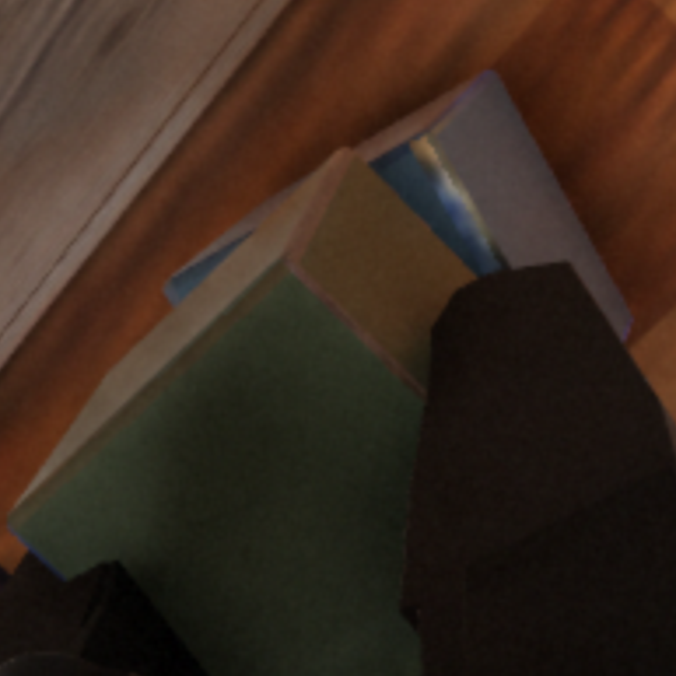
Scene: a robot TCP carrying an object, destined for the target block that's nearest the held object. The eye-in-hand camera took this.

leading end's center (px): (345, 384)
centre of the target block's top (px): (369, 356)
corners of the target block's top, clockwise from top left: (152, 287), (423, 128), (595, 427), (322, 553)
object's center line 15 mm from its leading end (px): (320, 457)
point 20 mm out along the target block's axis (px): (302, 443)
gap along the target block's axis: 0.76 cm
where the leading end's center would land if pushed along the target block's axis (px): (369, 354)
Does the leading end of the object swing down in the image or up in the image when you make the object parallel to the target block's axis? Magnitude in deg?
0 degrees
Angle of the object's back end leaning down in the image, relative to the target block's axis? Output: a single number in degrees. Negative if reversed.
0
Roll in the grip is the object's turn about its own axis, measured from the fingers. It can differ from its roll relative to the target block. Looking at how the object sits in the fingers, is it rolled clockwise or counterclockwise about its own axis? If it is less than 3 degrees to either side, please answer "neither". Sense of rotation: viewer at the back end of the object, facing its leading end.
counterclockwise
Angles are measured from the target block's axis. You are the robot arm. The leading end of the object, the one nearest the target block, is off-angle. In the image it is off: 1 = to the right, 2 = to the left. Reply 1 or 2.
2
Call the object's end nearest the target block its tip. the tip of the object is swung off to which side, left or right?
left
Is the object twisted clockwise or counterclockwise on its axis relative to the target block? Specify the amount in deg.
12 degrees counterclockwise
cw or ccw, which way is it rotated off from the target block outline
ccw
